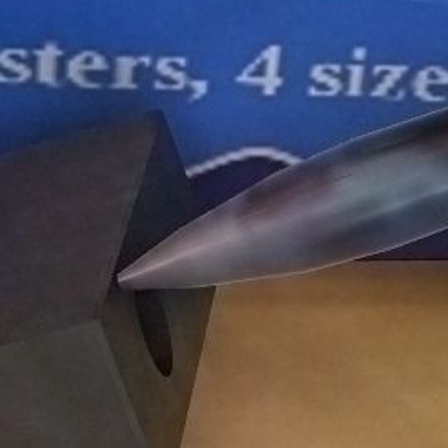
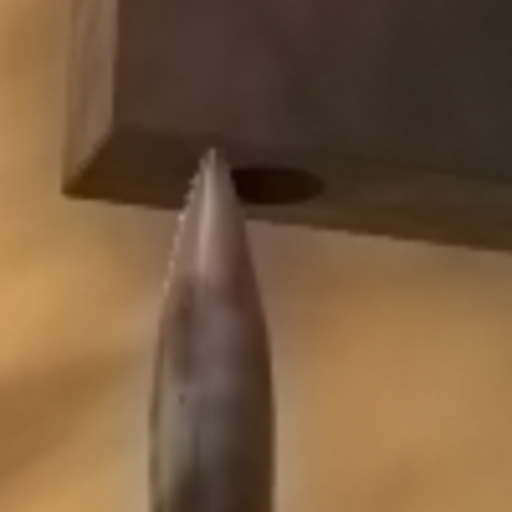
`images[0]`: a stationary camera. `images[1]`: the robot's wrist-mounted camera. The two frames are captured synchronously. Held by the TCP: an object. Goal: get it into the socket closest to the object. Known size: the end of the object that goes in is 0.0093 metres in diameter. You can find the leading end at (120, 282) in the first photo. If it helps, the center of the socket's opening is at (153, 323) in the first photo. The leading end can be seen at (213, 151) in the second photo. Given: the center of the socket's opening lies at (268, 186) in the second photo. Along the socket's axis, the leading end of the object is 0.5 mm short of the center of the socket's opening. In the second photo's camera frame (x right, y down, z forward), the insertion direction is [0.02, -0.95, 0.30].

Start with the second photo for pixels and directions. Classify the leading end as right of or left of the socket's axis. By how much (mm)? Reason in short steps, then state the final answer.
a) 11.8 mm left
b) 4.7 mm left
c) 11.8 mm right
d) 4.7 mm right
Leading end at (213, 151), socket at (268, 186)
Gap along the axis ≈ 0.5 mm
Pushed straight in, it lands at (213, 145)
Its miss has a component of 56.0 px left
Scale that way ≈ 11.83 px/mm
Offset = 56.0 / 11.83 = 4.7 mm
=> b
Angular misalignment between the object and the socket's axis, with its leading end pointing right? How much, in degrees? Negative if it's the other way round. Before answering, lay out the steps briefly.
Leading end at (213, 151)
20 mm back along its center line: (212, 384)
If it were straight, that would be at (207, 388)
The difference has a component of 5.0 px right
At about 12.71 px/mm, that's 5.0 / 12.71 = 0.4 mm
Its rear end leans asin(0.4 / 20) = 1° that way, so its leading end points left
=> -1
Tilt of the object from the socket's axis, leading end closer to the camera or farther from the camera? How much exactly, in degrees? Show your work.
Leading end at (213, 151)
20 mm back along its center line: (212, 384)
If it were straight, that would be at (207, 388)
The difference has a component of 3.9 px closer to the camera
At about 3.07 px/mm, that's 3.9 / 3.07 = 1.3 mm
Its rear end leans asin(1.3 / 20) = 4° that way, so its leading end points farther from the camera
=> 4 deg farther
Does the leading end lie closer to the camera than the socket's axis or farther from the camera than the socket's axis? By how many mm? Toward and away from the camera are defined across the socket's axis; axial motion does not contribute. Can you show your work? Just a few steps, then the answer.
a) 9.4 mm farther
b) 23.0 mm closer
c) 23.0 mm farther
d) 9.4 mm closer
The second photo: leading end at (213, 151), socket at (268, 186)
The first photo: leading end at (120, 282), socket at (153, 323)
Let g be the gap along the axis, d the offset away from the second photo's camera, and s the offset to the right in the second photo
s ≈ -4.7 mm
In the second photo it looks -2.7 mm out along the axis: 0.94 g + 0.34 d + 0.01 s = -2.7
In the first photo it looks -4.1 mm across the axis (down is positive): 0.76 d - 0.65 s = -4.1
Solving: g = 0.6 mm, d = -9.4 mm
=> d
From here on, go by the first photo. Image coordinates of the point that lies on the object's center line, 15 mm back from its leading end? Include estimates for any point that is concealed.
(283, 224)
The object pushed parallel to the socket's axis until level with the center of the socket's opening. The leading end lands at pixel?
(114, 283)
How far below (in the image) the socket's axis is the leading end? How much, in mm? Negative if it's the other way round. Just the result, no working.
-4.2
